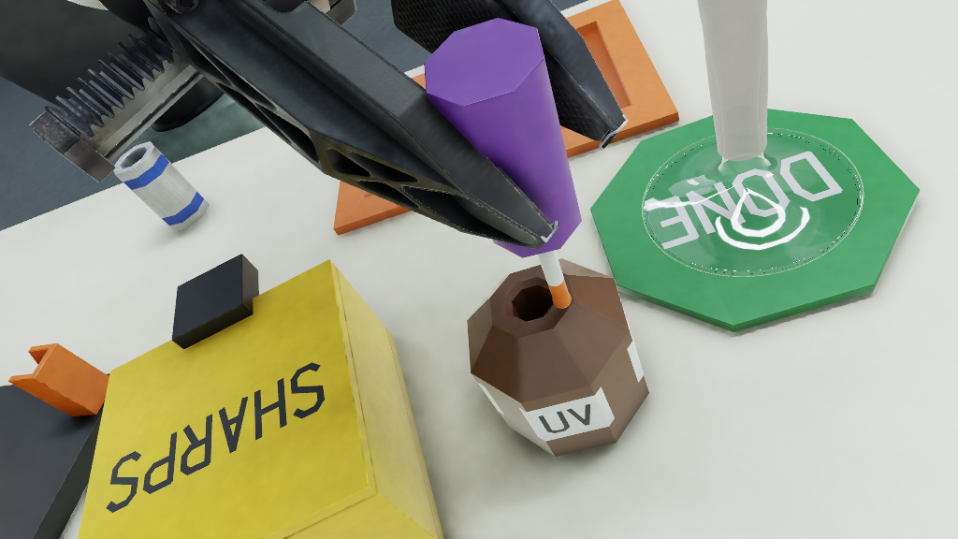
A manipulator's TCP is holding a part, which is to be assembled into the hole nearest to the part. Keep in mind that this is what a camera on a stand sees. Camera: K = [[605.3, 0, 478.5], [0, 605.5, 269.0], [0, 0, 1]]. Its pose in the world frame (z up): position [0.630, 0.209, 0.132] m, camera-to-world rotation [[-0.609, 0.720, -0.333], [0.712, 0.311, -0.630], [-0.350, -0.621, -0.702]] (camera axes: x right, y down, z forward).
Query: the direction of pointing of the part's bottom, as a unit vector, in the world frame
[-0.06, -0.15, -0.99]
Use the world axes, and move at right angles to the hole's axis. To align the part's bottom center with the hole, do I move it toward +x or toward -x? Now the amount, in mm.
1.8 mm +x
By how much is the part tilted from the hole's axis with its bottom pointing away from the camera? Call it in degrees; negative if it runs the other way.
+9
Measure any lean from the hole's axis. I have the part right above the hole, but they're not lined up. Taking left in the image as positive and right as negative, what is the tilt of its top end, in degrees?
-2°
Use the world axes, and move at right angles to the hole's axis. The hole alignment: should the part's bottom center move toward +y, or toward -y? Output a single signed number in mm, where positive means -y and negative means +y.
+10.2
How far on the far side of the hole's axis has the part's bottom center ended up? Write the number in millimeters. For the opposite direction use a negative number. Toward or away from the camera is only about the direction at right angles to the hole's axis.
-7.5
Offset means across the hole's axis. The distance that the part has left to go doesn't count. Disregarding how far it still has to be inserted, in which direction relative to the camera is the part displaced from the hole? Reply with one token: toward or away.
toward
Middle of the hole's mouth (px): (530, 299)
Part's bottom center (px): (563, 303)
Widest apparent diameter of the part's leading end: 17 px
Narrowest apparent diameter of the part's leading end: 15 px
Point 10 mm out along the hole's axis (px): (518, 276)
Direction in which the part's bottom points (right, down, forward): [0.27, 0.52, 0.81]
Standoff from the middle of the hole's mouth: 2.1 mm
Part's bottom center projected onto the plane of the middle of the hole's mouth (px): (565, 308)
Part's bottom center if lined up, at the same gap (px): (528, 295)
